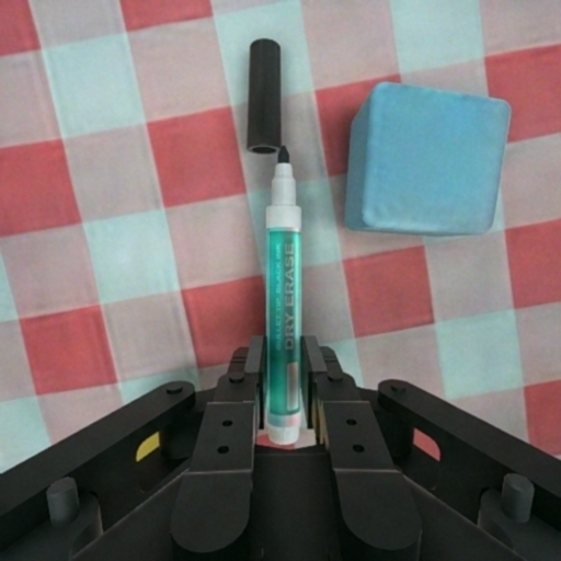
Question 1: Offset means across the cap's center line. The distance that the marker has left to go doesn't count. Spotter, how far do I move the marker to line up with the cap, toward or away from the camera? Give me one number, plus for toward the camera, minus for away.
-10 mm

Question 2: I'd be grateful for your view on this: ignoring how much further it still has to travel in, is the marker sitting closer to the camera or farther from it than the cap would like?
closer

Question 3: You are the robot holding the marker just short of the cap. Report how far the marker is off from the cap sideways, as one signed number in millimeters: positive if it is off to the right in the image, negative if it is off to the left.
+9 mm

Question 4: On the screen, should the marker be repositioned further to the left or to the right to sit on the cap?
It should be repositioned further to the left.

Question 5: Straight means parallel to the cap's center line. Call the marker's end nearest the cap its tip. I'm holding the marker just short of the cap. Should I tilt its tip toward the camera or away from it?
Toward the camera.

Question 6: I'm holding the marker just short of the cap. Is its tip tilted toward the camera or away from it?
Away from the camera.
